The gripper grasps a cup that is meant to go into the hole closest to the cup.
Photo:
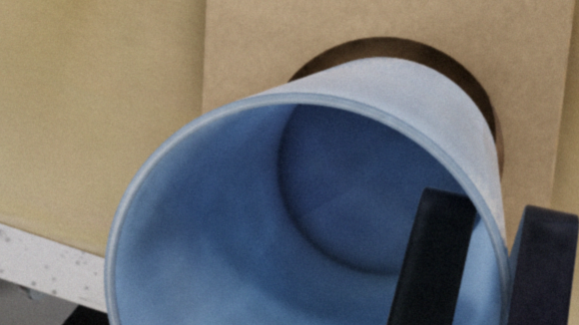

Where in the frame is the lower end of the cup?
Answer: (385, 169)
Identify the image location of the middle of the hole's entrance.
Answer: (384, 156)
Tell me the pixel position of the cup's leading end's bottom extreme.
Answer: (386, 276)
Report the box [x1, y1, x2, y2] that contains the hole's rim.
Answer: [262, 37, 503, 270]
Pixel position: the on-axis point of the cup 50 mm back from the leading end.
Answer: (329, 256)
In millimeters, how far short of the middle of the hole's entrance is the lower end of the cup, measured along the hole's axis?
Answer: Hard to tell when looking along the axis: probably 0 to 13 mm. A side view would settle it.
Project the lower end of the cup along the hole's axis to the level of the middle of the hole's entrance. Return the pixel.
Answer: (385, 157)
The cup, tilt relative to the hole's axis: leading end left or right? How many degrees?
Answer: right, 8°
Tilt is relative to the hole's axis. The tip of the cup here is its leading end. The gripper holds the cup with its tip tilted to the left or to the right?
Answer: The tip is tilted to the right.
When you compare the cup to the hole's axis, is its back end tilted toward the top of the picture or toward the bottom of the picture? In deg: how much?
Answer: up, 1°
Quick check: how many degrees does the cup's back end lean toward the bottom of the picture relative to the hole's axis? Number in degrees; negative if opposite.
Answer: -1
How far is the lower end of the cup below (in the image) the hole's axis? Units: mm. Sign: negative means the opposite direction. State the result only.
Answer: 0
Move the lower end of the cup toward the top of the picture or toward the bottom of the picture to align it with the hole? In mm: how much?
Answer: 0 mm
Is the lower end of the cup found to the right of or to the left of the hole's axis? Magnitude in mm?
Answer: 0 mm
